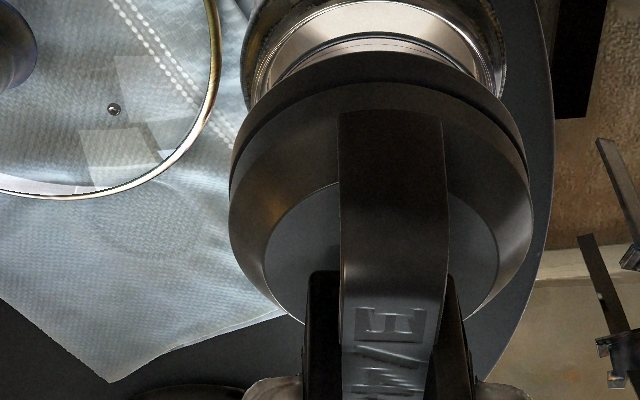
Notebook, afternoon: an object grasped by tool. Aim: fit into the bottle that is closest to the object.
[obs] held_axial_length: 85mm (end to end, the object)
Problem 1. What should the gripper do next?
Shift the object 3 mm towards the camera. Then slide it straight in.

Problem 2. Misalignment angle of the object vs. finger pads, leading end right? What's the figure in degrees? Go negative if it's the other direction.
0
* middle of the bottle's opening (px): (372, 112)
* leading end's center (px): (373, 133)
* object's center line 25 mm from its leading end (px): (375, 187)
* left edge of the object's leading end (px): (261, 137)
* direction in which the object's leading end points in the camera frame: [0.04, -0.66, 0.75]
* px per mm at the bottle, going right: 3.3
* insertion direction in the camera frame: [0.05, -0.64, 0.77]
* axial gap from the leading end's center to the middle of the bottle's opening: 6 mm
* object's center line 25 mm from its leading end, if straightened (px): (375, 185)
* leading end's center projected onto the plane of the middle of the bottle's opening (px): (373, 121)
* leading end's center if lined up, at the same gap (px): (372, 124)
